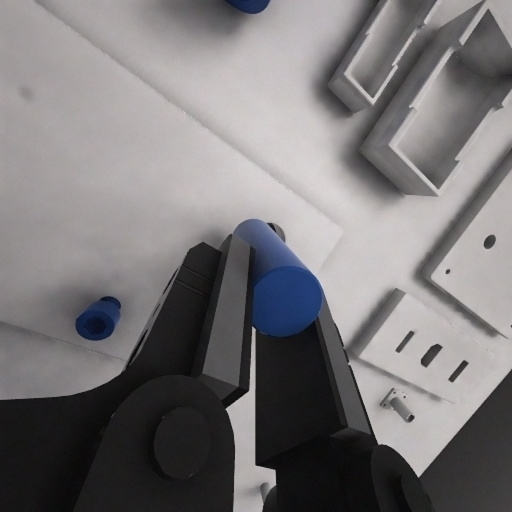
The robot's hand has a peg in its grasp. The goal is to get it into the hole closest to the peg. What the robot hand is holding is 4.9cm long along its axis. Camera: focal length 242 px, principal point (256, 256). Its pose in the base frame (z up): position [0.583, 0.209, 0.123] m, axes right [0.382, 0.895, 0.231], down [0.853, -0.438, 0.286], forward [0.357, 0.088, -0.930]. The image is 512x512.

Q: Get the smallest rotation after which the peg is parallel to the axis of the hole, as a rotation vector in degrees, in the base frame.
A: [-6, 0, 0]
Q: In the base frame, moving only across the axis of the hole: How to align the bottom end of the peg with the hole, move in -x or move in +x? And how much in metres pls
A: +x, 0.0083 m
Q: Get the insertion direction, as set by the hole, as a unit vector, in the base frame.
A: [0.00, 0.00, -1.00]
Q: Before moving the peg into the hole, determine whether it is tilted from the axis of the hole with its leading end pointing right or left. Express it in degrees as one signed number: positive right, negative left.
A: +5
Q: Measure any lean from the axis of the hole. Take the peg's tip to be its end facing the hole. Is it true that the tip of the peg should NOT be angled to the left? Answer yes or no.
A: no
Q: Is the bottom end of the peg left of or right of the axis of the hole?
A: Left
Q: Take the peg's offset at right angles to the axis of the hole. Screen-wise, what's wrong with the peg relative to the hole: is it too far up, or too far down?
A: It's too far up on the screen.
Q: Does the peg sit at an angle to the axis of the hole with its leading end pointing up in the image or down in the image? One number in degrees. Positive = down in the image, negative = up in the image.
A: -2
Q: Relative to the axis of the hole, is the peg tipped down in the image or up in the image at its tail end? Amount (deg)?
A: Down, 2°
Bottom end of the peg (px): (252, 239)
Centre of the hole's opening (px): (267, 241)
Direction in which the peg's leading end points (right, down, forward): [-0.14, -0.33, 0.93]
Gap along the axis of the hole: 0.0139 m
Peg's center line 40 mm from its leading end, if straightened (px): (290, 277)
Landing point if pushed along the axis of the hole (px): (246, 232)
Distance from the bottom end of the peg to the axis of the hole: 0.0110 m
